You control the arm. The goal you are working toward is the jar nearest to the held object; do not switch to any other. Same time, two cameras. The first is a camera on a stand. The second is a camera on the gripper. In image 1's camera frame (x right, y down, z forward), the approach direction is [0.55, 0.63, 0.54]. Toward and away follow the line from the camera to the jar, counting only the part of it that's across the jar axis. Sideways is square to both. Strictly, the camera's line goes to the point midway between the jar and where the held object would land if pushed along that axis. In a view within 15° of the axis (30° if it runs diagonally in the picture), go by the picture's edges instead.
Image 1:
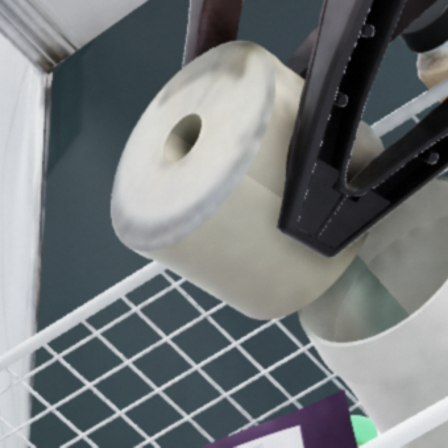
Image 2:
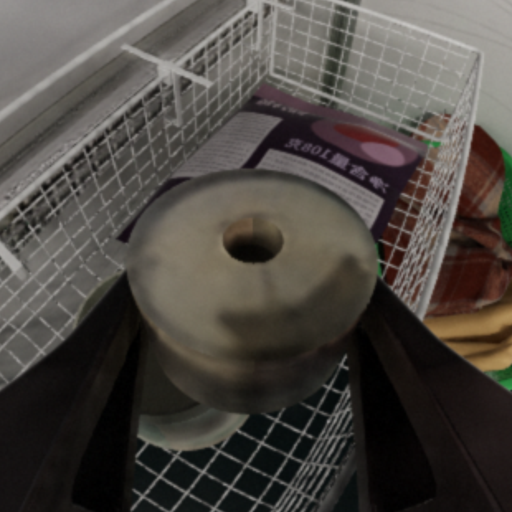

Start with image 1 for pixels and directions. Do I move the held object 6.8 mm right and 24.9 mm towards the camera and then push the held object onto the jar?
Not yet. Swing the held object's top 11.4° right and 2.2° away from the camera, pivoting on its lower end. Then make that move, and slide it straight on.
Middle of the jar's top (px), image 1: x=385, y=258
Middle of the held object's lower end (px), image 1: x=303, y=217
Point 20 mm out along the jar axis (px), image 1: x=330, y=199
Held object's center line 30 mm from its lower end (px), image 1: x=204, y=152
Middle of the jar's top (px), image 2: x=152, y=335
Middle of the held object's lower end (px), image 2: x=248, y=326
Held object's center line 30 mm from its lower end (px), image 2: x=252, y=258
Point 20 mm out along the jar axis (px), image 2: x=137, y=312
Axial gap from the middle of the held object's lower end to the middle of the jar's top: 5.9 mm
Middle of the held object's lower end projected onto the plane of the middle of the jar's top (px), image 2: x=248, y=332
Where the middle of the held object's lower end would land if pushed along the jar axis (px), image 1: x=319, y=234
